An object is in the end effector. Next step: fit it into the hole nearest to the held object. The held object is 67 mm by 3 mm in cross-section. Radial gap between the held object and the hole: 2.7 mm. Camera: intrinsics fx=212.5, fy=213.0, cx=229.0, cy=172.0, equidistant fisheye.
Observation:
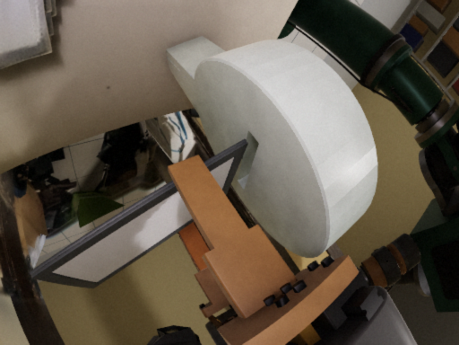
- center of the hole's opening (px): [245, 167]
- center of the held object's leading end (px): [232, 175]
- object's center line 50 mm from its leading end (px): [163, 221]
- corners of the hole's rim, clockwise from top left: [248, 130], [258, 143], [243, 189], [237, 181]
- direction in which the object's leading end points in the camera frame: [0.74, -0.48, 0.48]
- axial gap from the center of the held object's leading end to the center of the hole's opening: 8.7 mm
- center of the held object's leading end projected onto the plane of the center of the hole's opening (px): [244, 168]
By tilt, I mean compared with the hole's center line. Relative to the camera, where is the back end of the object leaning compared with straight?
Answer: Toward the camera
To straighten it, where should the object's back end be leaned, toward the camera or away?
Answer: It should be leaned away from the camera.
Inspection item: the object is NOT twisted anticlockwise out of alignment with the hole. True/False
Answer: False
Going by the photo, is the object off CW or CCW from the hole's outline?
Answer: It's off 3° CCW.
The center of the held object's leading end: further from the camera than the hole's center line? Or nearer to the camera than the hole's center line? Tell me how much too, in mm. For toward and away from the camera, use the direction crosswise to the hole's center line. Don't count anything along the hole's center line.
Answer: further, 3.5 mm
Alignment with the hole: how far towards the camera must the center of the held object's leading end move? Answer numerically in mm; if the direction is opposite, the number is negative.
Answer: +3.5
